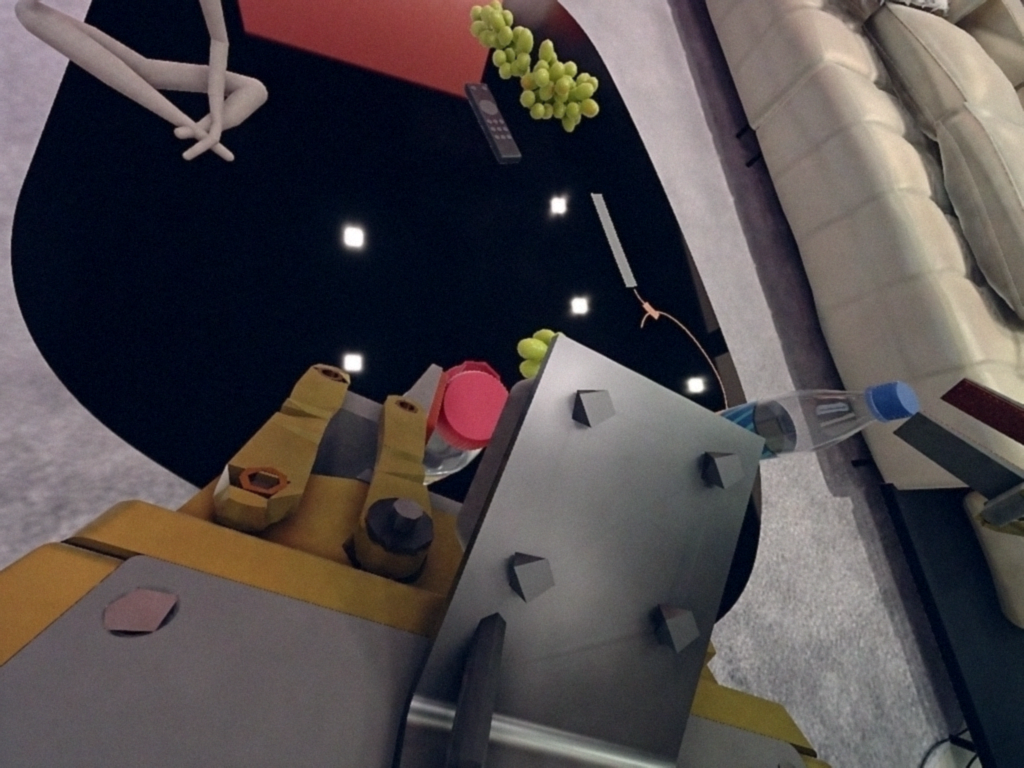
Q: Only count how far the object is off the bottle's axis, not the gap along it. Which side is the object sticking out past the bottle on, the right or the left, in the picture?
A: left

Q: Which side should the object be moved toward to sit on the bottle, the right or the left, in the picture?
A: right

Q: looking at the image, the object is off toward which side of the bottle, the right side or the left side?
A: the left side

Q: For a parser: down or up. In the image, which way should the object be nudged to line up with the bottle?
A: up
